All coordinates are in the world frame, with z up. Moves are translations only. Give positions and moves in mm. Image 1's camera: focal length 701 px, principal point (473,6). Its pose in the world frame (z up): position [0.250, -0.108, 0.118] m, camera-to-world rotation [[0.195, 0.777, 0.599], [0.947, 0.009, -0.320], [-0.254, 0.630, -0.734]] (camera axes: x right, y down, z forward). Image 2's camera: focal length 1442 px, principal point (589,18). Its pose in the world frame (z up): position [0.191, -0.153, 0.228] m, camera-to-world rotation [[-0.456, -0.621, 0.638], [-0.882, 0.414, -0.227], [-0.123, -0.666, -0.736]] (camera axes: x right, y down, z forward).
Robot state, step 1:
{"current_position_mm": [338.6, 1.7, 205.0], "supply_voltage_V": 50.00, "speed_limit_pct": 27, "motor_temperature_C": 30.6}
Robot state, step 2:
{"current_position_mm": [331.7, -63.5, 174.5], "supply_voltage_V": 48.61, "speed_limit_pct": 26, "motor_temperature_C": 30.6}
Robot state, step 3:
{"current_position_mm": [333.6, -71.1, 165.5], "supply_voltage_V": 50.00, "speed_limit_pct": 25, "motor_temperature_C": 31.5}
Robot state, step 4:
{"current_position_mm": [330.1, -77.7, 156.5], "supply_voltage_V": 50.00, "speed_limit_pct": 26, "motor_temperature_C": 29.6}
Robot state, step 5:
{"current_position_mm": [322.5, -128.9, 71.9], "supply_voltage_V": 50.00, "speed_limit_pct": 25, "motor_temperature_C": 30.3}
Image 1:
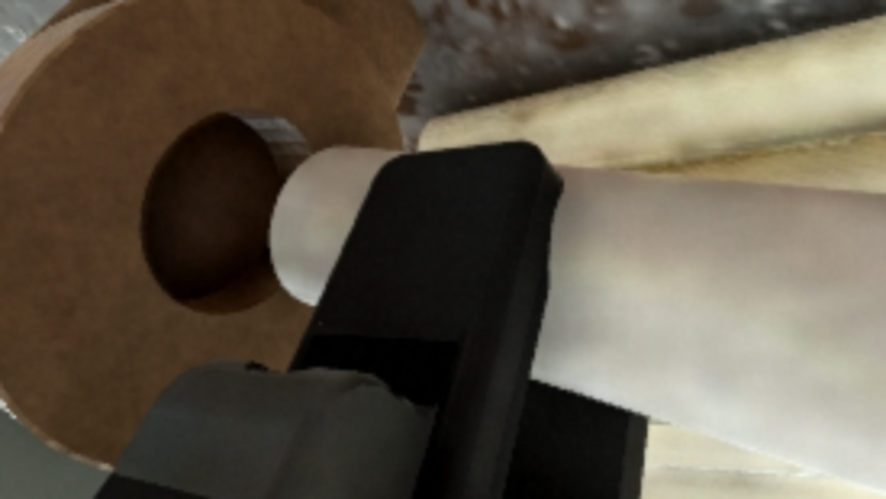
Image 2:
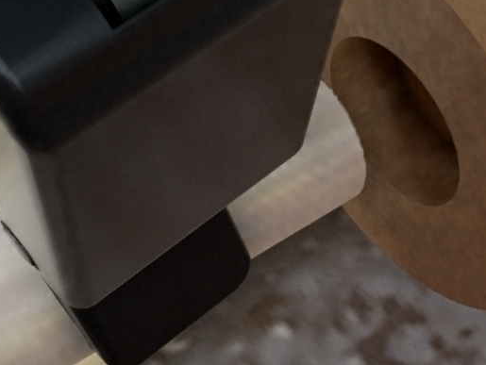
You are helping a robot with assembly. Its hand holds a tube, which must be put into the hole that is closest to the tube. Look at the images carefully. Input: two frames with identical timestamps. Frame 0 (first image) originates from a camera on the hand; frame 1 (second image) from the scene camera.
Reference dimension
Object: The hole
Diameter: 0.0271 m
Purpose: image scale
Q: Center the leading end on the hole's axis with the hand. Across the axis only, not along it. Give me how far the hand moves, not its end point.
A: [-10.4, -5.2, 5.7]
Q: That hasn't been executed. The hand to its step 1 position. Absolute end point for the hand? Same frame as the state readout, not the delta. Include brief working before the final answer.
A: Now at [322.5, -128.9, 71.9]
Move by [16.1, 130.6, 133.1]
x: 322.5 + 16.1 = 338.6
y: -128.9 + 130.6 = 1.7
z: 71.9 + 133.1 = 205.0
Answer: [338.6, 1.7, 205.0]
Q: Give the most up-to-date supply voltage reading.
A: 50.00 V
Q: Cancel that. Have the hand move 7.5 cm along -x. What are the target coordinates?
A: [247.5, -128.9, 71.9]
